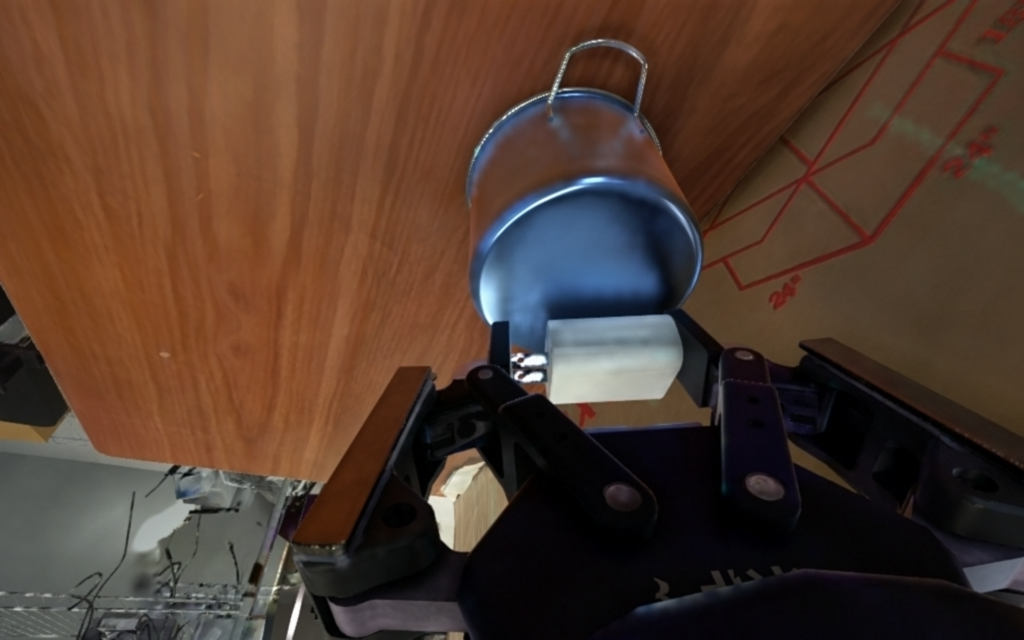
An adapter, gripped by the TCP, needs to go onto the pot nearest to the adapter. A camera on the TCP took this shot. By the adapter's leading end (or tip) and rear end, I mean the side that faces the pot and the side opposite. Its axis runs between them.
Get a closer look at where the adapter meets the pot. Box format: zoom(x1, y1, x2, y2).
zoom(320, 100, 750, 530)
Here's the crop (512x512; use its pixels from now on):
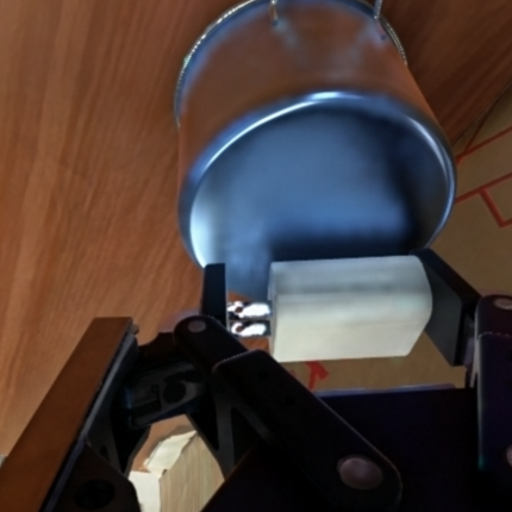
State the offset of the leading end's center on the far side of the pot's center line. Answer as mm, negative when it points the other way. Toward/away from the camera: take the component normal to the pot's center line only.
27
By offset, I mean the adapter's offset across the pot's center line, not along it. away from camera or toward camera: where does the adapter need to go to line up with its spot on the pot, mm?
toward camera, 27 mm
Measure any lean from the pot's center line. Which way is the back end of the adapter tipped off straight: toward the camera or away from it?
The back end is tipped away from the camera.
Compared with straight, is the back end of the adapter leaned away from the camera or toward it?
Away from the camera
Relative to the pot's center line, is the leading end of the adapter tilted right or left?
right
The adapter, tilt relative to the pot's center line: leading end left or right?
right
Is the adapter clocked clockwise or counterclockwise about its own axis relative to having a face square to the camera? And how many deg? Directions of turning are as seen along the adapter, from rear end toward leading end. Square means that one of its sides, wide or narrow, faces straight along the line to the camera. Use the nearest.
15° clockwise
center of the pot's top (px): (319, 223)
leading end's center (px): (335, 282)
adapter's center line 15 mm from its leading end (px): (342, 319)
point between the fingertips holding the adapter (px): (312, 273)
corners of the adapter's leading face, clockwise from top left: (270, 258), (413, 251), (390, 302), (266, 308)
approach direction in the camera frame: [-0.04, -0.73, 0.68]
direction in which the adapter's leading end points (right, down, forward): [-0.04, -0.80, 0.60]
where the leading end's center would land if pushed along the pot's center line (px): (333, 275)
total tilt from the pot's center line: 6°
